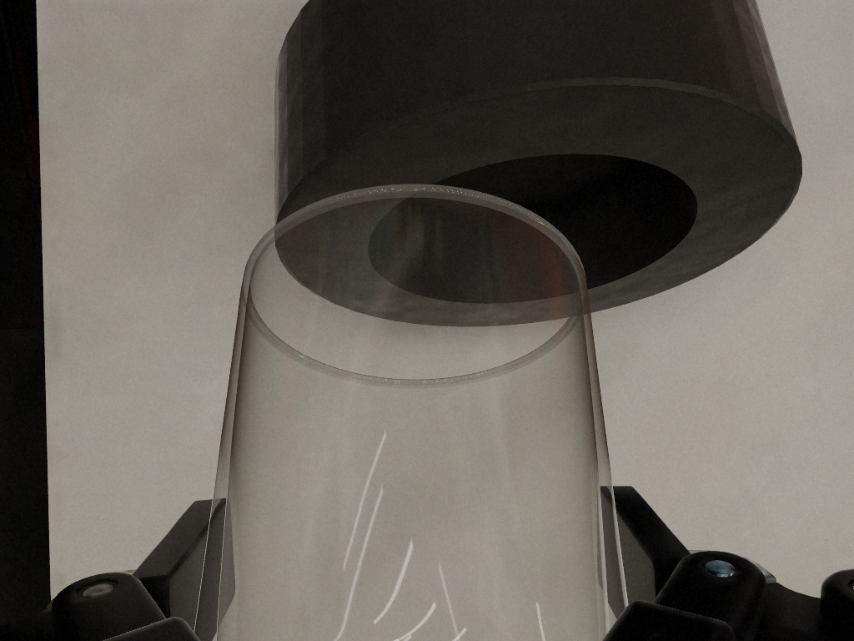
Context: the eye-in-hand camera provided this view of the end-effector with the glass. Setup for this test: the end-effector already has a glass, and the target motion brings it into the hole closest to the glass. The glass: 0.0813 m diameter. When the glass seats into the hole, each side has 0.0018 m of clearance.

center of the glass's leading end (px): (415, 301)
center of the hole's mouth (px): (528, 244)
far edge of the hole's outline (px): (524, 301)
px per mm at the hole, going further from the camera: 1.6
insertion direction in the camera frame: [-0.07, -0.94, 0.34]
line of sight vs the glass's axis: 55.3°
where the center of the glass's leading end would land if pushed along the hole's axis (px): (410, 235)
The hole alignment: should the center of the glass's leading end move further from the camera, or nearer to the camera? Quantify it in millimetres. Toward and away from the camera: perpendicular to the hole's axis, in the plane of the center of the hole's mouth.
further, 13 mm
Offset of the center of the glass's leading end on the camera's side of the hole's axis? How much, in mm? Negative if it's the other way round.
+13
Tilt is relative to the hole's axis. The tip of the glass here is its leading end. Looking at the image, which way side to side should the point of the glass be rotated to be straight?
Left
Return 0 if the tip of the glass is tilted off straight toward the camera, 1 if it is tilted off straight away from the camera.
1
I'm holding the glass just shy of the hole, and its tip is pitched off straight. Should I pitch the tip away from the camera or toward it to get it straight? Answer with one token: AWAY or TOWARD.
TOWARD
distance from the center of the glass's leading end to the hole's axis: 33 mm
